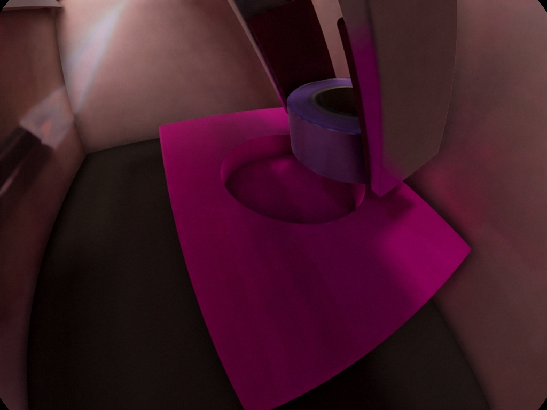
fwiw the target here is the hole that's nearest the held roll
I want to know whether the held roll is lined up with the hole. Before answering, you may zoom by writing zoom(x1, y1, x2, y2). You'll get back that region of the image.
zoom(210, 0, 540, 330)
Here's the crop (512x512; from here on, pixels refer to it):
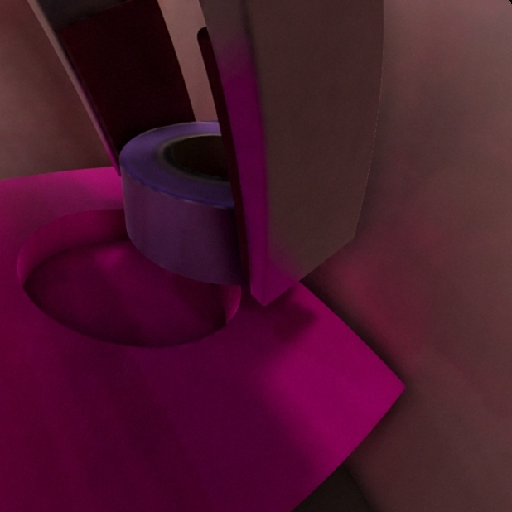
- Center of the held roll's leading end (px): (219, 217)
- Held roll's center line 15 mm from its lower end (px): (224, 159)
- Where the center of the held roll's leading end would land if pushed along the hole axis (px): (211, 243)
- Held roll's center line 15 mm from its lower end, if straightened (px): (236, 158)

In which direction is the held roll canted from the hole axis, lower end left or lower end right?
Right

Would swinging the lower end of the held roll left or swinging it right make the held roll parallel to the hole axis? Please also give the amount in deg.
Left, 10°

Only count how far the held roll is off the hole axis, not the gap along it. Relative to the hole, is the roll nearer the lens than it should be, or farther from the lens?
Farther

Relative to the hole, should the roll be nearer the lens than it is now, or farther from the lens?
Nearer

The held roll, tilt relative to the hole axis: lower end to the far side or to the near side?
Far side

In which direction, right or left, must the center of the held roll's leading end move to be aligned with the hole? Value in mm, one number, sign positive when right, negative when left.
-17
